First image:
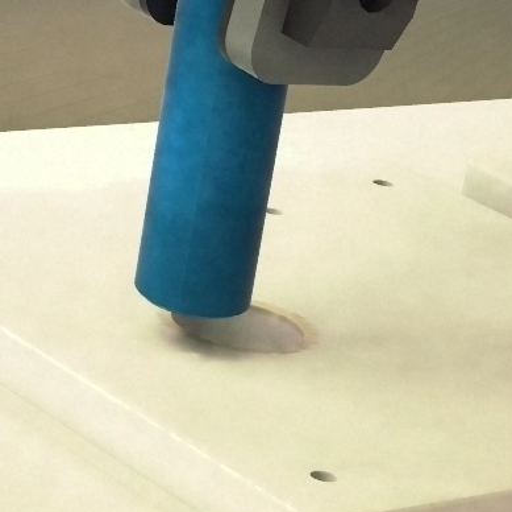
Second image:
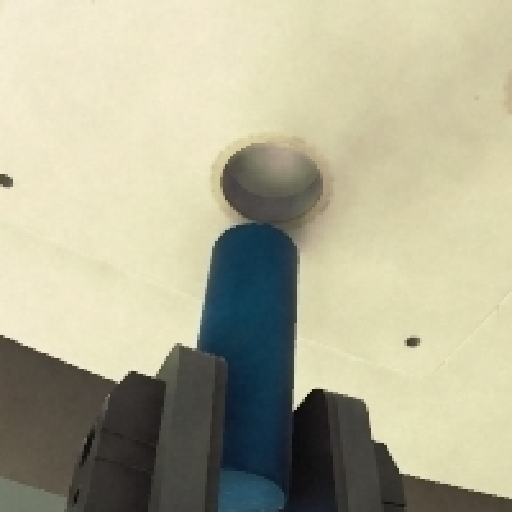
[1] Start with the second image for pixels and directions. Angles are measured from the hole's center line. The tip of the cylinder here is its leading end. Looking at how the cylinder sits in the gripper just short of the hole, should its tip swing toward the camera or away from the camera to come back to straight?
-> Its tip should swing 2° away from the camera.
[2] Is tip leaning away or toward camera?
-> toward
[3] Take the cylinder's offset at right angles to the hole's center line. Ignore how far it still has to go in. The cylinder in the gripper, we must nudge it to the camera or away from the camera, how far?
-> To the camera, 11.6 mm.
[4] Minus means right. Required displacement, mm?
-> -1.6 mm
